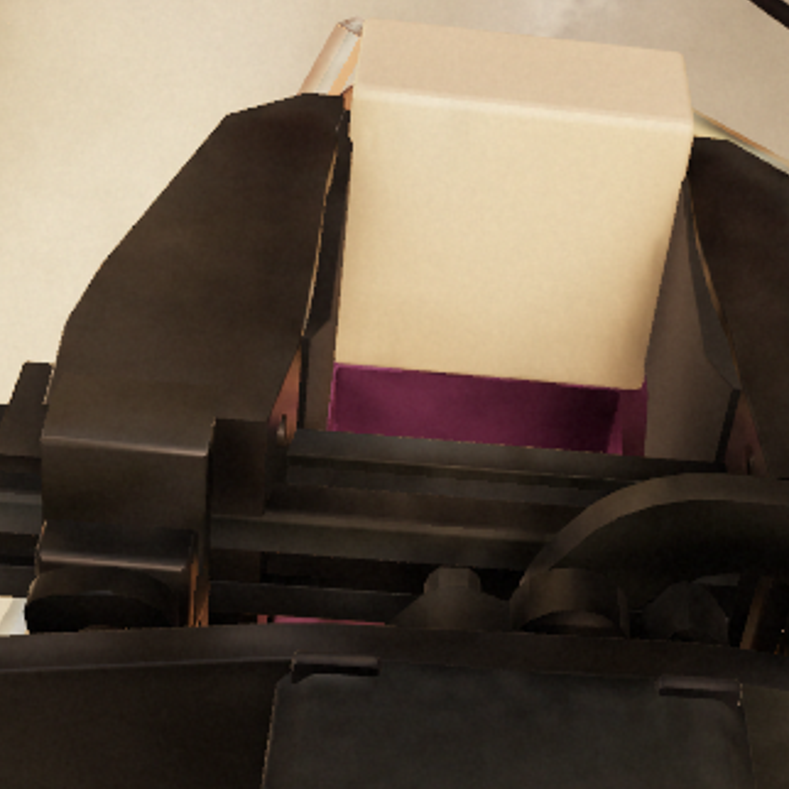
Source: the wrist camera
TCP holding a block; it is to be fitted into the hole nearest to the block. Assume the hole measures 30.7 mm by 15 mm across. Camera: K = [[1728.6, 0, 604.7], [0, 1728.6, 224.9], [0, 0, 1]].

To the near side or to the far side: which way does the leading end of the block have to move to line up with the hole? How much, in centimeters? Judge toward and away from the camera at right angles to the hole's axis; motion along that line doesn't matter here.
0.03 cm to the near side
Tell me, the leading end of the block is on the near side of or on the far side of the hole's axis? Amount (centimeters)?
0.03 cm to the far side
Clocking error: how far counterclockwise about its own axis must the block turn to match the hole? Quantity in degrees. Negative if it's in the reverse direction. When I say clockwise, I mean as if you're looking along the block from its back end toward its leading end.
-0.1
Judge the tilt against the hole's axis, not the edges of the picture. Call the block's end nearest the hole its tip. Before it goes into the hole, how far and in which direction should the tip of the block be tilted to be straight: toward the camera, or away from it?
7.3° away from the camera
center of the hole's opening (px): [477, 431]
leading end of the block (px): [489, 335]
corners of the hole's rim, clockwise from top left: [336, 366], [620, 390], [623, 498], [321, 475]
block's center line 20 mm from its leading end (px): [512, 167]
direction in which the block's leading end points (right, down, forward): [-0.15, 0.82, 0.55]
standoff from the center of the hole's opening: 1.39 cm
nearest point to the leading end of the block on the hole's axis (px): [490, 338]
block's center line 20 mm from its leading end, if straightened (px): [510, 183]
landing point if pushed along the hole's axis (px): [475, 428]
